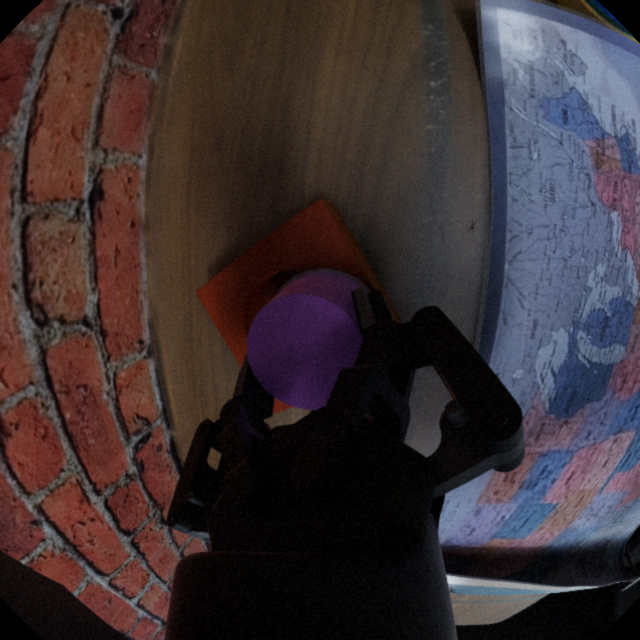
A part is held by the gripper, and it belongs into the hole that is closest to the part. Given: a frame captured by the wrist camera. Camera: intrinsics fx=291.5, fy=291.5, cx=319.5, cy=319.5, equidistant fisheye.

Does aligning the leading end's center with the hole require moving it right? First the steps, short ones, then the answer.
Leading end at [324, 327], hole at [292, 326]
Gap along the axis ≈ 5.3 mm
Pushed straight in, it lands at [326, 324]
Its miss has a component of 34.6 px right
Scale that way ≈ 1.41 px/mm
Offset = 34.6 / 1.41 = 24.5 mm
=> no

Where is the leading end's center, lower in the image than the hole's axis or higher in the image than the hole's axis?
higher

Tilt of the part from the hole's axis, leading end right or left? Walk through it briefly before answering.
Leading end at [324, 327]
50 mm back along its center line: [304, 354]
If it were straight, that would be at [297, 360]
The difference has a component of 7.1 px right
At about 1.94 px/mm, that's 7.1 / 1.94 = 3.7 mm
Its tail end leans asin(3.7 / 50) = 4° that way, so its leading end points left
=> left

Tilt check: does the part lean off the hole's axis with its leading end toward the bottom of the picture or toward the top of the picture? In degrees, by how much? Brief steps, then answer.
Leading end at [324, 327]
50 mm back along its center line: [304, 354]
If it were straight, that would be at [297, 360]
The difference has a component of 7.0 px toward the top of the picture
At about 1.83 px/mm, that's 7.0 / 1.83 = 3.8 mm
Its tail end leans asin(3.8 / 50) = 4° that way, so its leading end points toward the bottom of the picture
=> down, 4°
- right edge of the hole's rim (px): [348, 332]
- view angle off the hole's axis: 29°
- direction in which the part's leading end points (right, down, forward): [0.21, -0.24, 0.95]
